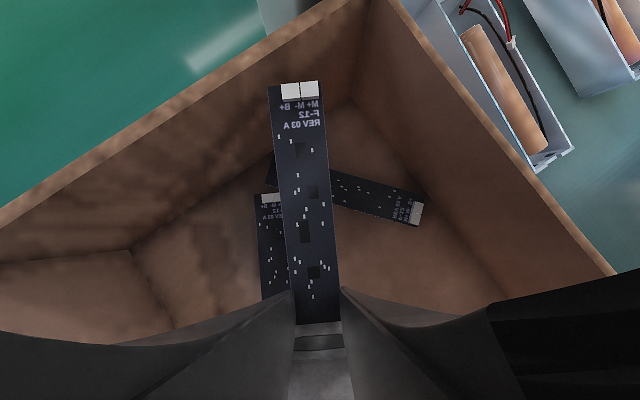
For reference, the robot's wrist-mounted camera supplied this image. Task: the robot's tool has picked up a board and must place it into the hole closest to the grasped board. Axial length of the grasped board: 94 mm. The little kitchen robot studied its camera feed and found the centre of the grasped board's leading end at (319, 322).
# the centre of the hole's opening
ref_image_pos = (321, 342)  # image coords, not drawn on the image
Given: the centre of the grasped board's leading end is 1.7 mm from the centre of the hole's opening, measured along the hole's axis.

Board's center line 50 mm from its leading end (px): (306, 203)
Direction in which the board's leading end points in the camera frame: [0.10, 0.99, 0.13]
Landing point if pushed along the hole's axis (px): (319, 326)
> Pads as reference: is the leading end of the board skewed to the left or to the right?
Right
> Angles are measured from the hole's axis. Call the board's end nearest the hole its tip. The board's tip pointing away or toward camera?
toward
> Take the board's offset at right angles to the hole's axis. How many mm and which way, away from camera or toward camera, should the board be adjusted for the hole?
8.7 mm toward the camera.
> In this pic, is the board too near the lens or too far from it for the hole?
Too far
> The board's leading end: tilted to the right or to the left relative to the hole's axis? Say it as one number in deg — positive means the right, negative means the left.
1
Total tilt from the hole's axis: 5°
